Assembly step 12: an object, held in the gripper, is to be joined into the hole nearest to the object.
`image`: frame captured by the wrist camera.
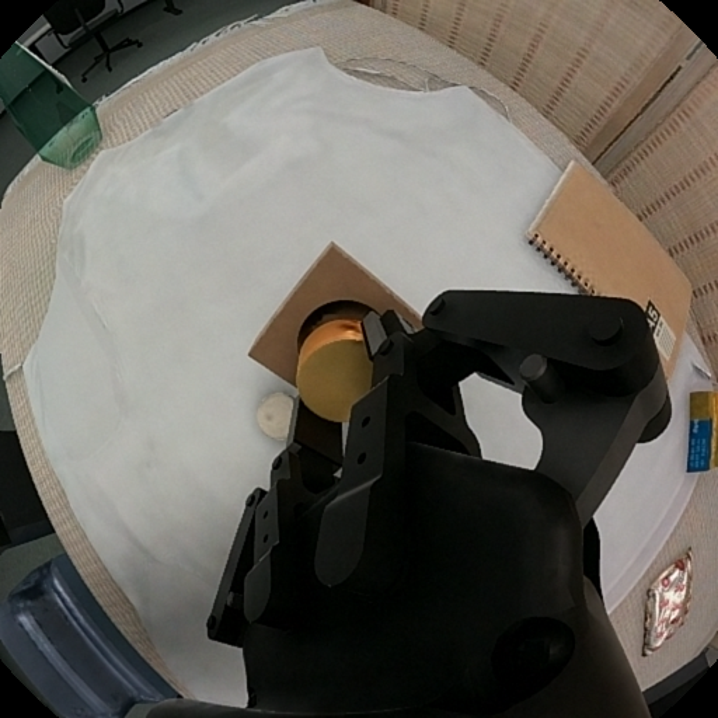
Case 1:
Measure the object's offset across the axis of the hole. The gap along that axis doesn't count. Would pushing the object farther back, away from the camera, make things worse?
Yes
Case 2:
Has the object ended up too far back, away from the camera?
Yes
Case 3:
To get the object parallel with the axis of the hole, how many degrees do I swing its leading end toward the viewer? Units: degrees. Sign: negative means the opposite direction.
0
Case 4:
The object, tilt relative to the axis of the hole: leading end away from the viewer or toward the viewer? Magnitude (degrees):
0°
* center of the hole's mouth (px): [344, 345]
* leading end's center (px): [345, 362]
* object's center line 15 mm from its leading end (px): [346, 379]
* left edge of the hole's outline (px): [297, 351]
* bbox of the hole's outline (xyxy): [297, 300, 390, 385]
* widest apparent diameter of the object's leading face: 91 px
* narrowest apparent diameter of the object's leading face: 81 px
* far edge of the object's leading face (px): [349, 400]
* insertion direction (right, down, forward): [-0.09, -0.44, 0.89]
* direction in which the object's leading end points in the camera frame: [-0.09, -0.44, 0.89]
